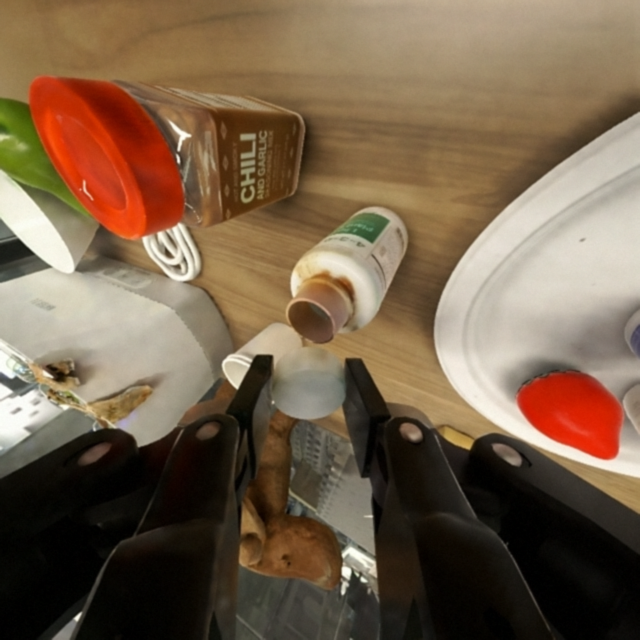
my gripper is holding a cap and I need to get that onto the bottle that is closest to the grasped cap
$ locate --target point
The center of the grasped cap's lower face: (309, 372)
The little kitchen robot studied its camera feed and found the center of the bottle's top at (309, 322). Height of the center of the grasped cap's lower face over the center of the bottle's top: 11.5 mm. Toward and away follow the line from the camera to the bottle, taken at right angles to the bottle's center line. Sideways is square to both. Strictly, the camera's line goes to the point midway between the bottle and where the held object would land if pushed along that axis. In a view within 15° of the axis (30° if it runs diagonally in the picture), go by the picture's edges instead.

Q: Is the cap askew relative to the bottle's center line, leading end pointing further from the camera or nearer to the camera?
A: Further
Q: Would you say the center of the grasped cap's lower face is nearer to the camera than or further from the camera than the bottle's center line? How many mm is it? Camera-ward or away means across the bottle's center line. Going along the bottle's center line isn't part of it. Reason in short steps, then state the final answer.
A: Leading end at (309, 372), bottle at (309, 322)
Gap along the axis ≈ 11.5 mm
Pushed straight on, it lands at (321, 353)
Its miss has a component of 18.1 px further from the camera
Scale that way ≈ 1.57 px/mm
Offset = 18.1 / 1.57 = 11.5 mm
=> 11.5 mm further
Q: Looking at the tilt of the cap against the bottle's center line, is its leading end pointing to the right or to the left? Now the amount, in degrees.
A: 22° left
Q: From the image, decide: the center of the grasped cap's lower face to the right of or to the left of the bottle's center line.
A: Right
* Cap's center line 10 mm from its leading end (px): (309, 393)
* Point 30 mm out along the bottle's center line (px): (264, 381)
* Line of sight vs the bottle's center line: 48°
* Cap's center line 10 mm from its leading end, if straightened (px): (296, 393)
